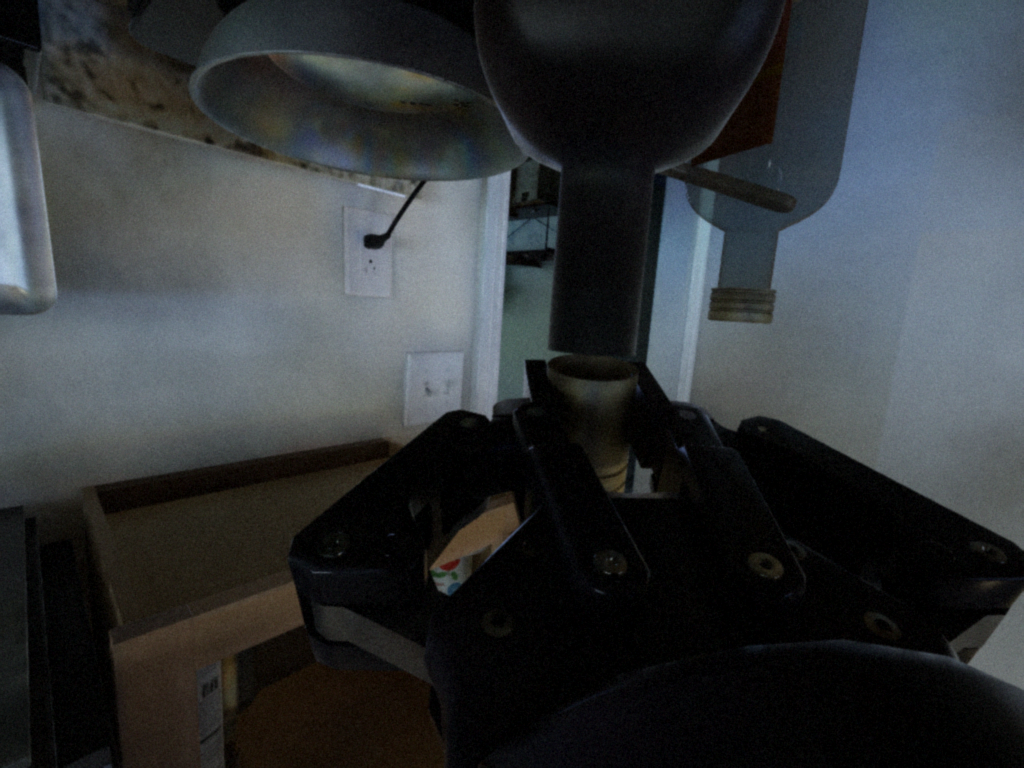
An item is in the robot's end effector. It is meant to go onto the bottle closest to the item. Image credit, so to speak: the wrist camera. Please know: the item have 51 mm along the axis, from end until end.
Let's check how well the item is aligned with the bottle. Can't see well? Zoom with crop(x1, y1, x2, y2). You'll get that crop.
crop(540, 290, 700, 450)
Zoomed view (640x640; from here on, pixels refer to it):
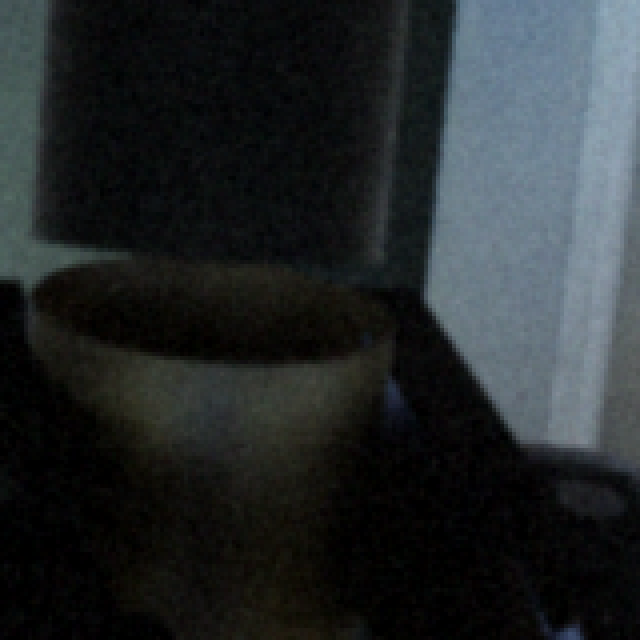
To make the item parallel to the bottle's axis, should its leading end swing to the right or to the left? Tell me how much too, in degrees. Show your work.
Leading end at (209, 304)
20 mm back along its center line: (187, 524)
If it were straight, that would be at (188, 538)
The difference has a component of 1.7 px to the left
At about 11.84 px/mm, that's 1.7 / 11.84 = 0.1 mm
Its rear end leans asin(0.1 / 20) = 0° that way
Answer: 0°
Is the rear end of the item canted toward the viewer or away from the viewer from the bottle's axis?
away
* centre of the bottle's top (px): (203, 247)
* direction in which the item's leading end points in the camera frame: [0.04, -0.94, -0.33]
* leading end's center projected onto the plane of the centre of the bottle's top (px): (214, 248)
